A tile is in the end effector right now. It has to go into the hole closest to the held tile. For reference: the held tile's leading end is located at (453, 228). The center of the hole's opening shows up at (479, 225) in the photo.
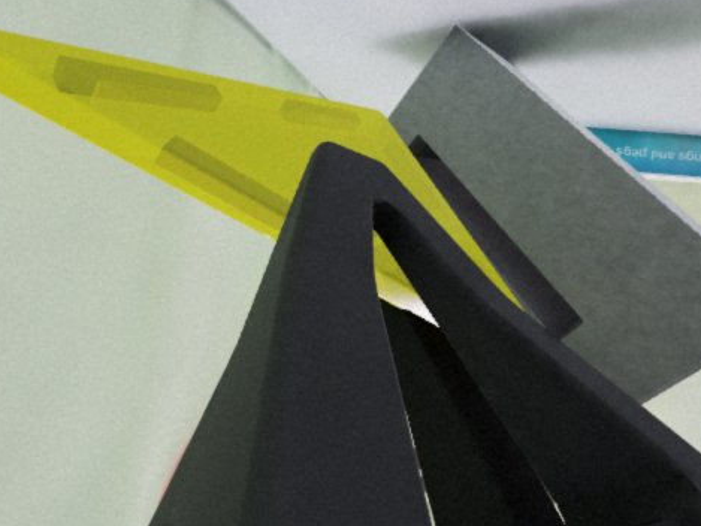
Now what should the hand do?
Tilt the tile's back end 3.1° toward the top of the picture, pivoting on its leading end. Roll it 6.1° counterclockwise, as seen from its back end. Move the tile 8 mm to the far side. Then push it straight in.
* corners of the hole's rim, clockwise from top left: (418, 133), (584, 322), (558, 342), (402, 154)
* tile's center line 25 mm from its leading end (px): (388, 245)
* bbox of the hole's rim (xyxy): [402, 133, 584, 342]
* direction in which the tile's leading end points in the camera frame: [0.55, -0.02, 0.83]
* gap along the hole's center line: 30 mm
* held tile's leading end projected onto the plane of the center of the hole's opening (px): (504, 221)
